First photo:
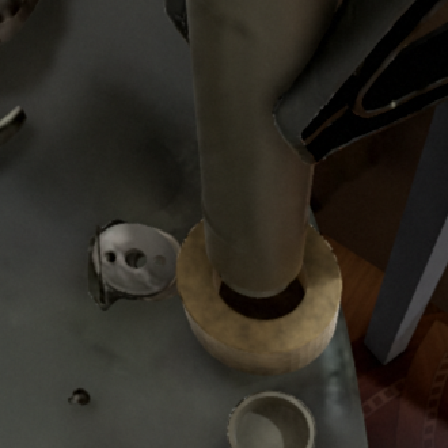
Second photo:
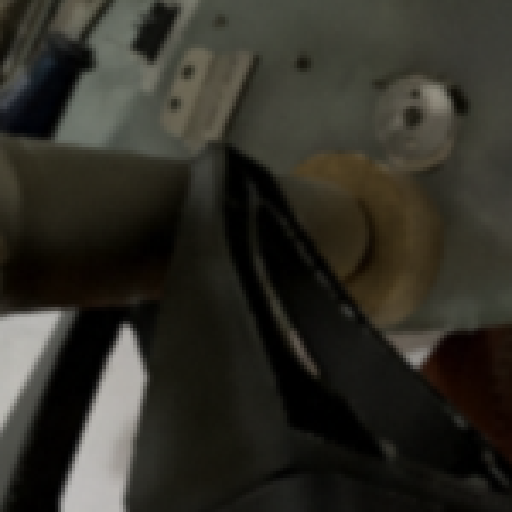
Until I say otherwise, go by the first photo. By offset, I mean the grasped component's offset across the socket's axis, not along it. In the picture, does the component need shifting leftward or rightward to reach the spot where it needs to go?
It needs shifting rightward.
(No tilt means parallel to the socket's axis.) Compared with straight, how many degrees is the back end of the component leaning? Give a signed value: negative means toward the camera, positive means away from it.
+8°
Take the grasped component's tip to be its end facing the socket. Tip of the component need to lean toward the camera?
No
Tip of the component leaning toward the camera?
Yes
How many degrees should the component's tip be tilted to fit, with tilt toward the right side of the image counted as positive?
4°
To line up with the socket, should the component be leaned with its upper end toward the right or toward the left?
Its upper end should be leaned toward the left.
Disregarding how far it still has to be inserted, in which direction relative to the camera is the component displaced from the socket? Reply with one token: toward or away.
away
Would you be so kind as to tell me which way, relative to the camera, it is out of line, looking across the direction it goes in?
Away from the camera
